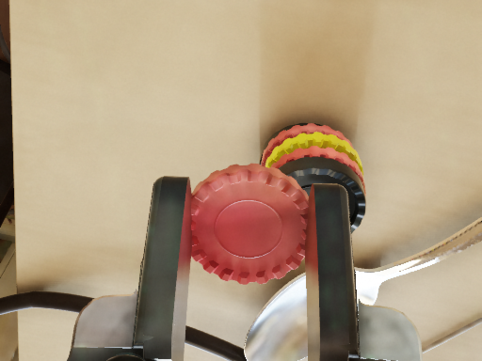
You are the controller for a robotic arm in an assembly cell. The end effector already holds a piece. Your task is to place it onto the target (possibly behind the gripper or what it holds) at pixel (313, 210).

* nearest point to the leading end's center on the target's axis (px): (318, 273)
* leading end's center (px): (249, 220)
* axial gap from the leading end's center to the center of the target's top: 26 mm
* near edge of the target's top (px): (314, 167)

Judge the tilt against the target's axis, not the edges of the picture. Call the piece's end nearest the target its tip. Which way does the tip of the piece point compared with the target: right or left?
Left

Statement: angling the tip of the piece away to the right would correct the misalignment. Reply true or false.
true
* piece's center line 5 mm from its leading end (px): (248, 231)
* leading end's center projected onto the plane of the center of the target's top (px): (253, 160)

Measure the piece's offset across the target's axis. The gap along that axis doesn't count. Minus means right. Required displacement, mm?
-17 mm

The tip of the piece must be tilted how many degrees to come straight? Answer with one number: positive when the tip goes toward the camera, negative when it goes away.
+9°

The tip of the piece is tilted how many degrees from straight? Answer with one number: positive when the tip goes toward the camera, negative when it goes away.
-9°

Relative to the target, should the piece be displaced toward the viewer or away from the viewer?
Away from the viewer

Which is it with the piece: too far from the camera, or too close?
Too close to the camera, 19 mm.
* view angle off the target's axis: 40 deg
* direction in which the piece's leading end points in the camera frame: [0.03, -0.46, 0.89]
